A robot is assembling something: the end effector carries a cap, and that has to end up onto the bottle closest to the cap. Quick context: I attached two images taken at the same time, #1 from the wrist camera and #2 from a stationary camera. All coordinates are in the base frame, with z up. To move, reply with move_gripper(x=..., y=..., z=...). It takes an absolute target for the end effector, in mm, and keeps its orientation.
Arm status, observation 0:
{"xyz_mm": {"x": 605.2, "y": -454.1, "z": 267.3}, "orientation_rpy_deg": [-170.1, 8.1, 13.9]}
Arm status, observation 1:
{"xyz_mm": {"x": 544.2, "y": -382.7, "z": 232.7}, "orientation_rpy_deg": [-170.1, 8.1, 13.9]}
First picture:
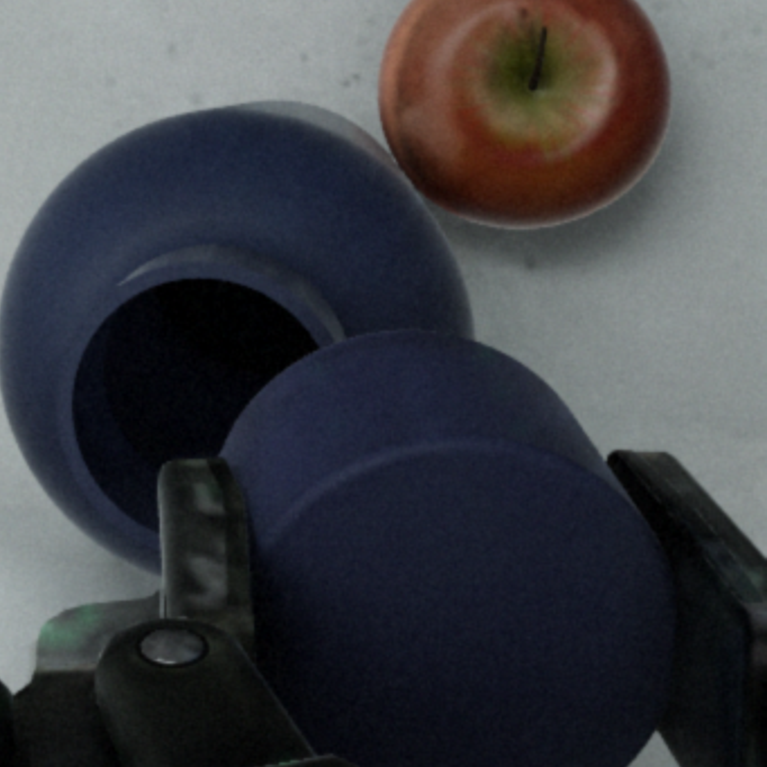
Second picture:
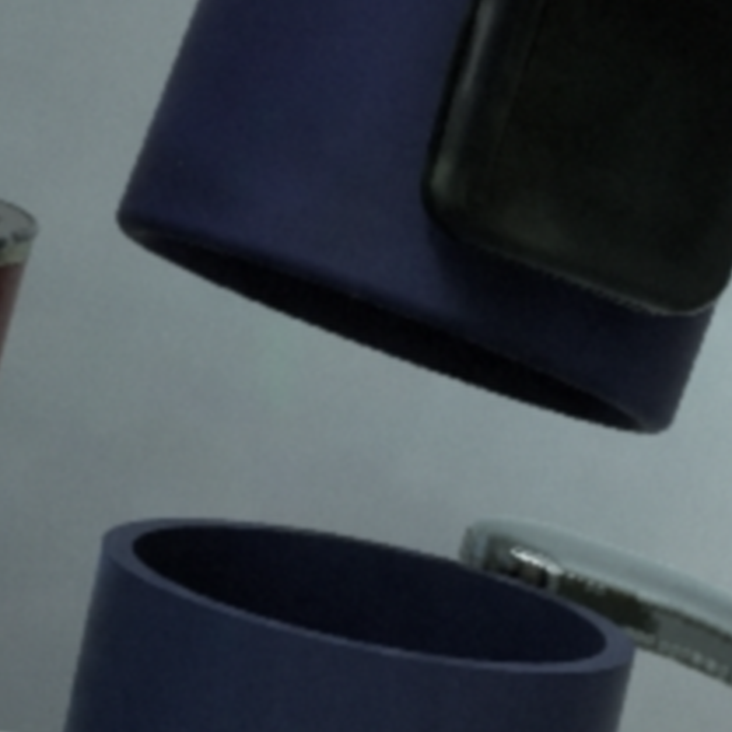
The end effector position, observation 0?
{"x": 605.2, "y": -454.1, "z": 267.3}

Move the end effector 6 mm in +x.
move_gripper(x=550.2, y=-382.7, z=232.7)
